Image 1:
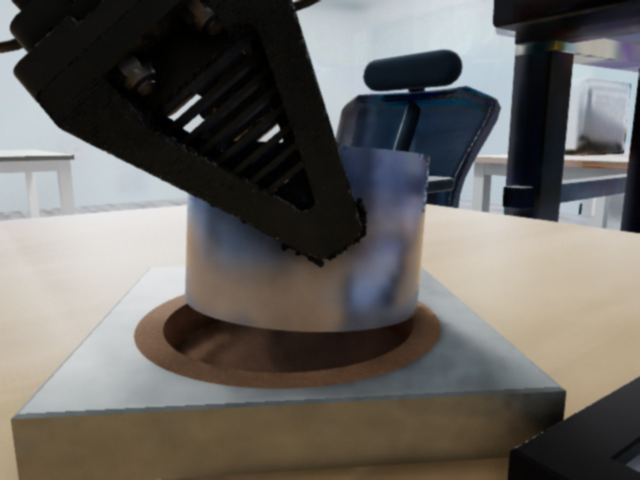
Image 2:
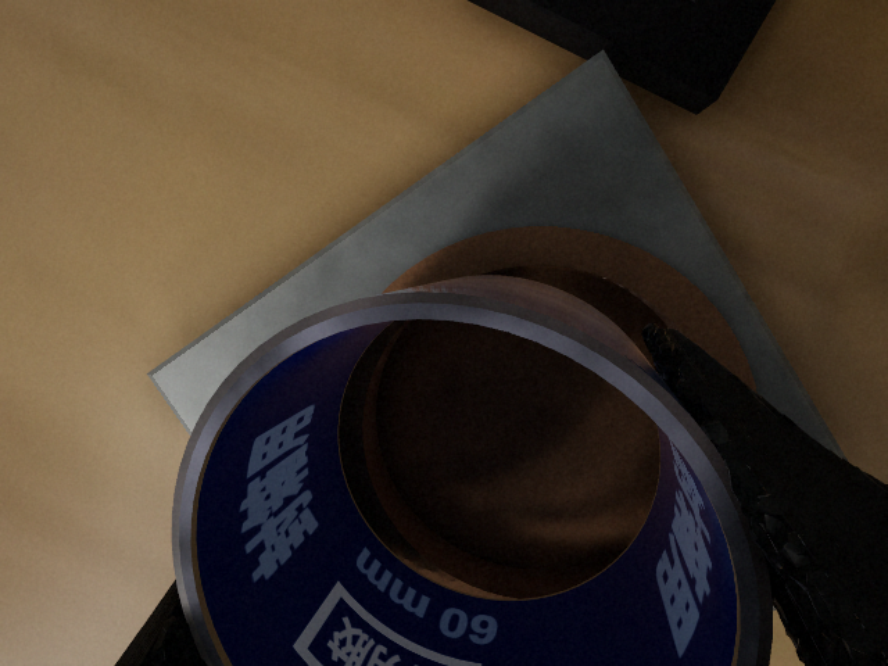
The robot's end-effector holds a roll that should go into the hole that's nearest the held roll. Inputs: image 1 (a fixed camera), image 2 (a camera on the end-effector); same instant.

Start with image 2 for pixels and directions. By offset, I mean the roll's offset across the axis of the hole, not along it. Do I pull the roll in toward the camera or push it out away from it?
Pull it in toward the camera, 1.1 mm.
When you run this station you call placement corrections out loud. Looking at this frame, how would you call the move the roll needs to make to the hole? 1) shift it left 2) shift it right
2
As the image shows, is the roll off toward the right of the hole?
No
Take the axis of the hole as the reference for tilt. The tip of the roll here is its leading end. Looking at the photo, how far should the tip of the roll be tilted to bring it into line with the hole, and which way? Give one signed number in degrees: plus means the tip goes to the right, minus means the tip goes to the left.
-5.4°
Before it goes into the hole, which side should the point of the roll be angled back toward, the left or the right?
It should be angled back toward the left.
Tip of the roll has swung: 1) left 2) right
2
